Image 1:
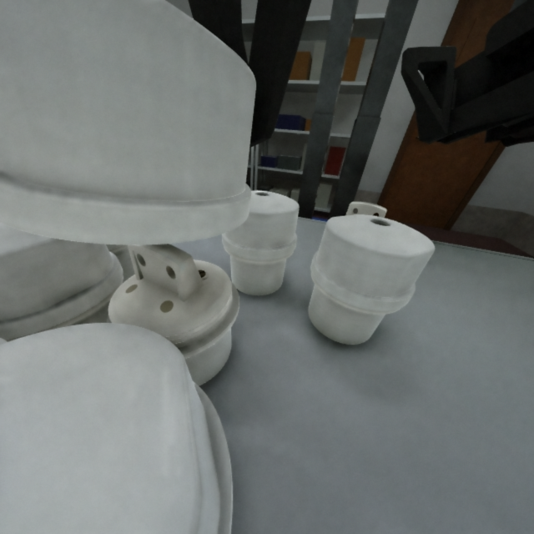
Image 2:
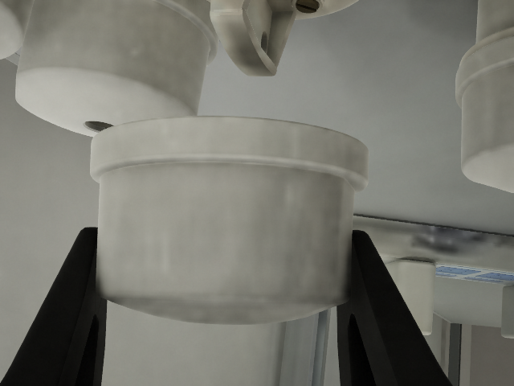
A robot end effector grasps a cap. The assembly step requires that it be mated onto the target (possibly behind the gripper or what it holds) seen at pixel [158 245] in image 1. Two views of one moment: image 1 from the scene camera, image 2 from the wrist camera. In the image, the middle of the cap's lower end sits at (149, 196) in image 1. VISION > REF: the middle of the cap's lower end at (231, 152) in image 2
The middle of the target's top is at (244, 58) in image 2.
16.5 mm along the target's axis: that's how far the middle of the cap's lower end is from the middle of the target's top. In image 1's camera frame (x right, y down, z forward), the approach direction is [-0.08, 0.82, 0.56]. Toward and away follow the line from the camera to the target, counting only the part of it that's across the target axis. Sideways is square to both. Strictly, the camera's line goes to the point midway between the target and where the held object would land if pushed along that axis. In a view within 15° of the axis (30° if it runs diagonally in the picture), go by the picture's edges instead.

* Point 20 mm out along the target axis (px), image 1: (139, 177)
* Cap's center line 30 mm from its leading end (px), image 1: (124, 13)
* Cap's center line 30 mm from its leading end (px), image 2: (225, 316)
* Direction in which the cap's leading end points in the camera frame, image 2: [0.03, -0.99, 0.15]
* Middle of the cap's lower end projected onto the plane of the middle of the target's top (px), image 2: (242, 71)
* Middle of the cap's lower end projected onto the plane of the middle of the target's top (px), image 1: (164, 252)
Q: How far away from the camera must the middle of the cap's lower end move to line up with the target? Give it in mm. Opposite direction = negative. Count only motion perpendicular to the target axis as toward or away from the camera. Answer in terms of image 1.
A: 5.6
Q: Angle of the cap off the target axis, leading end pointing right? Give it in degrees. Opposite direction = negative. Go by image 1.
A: -6
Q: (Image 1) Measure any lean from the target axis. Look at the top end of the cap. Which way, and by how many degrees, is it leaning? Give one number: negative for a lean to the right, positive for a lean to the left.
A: -6°
